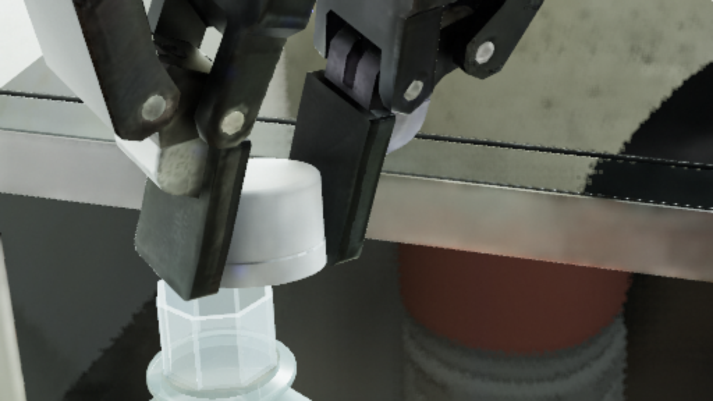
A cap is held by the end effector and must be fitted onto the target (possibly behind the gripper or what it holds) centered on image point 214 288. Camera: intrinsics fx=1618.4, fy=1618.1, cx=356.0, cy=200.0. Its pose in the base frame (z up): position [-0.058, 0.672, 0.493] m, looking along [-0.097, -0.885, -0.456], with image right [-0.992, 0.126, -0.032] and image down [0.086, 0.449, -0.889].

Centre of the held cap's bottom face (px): (252, 266)
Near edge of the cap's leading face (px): (255, 288)
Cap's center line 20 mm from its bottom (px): (246, 174)
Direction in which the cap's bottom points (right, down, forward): [0.05, 0.97, 0.25]
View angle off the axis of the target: 60.1 deg
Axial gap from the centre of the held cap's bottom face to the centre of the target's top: 0.0043 m
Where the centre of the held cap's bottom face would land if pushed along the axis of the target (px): (254, 284)
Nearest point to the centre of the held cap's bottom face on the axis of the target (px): (213, 271)
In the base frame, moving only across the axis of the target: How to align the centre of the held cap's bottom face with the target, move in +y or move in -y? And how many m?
+y, 0.0005 m
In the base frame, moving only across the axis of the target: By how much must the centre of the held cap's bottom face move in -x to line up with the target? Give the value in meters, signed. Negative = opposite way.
-0.0084
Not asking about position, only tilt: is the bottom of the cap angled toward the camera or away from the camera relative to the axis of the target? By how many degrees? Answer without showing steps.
Toward, 12.7 deg
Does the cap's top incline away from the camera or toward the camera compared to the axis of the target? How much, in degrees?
Away, 12.7 deg
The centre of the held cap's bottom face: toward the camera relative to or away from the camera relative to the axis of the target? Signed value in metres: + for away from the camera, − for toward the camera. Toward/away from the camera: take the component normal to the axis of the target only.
+0.0006
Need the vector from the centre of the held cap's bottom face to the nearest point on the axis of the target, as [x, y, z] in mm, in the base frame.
[8.4, 0.5, 0.0]
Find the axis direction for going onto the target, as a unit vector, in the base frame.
[0.00, 0.00, -1.00]
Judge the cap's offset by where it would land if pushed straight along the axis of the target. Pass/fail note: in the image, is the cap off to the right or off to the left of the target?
Off to the right
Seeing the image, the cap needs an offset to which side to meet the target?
The left
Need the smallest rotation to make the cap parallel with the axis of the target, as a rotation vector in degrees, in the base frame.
[-13, 1, 0]
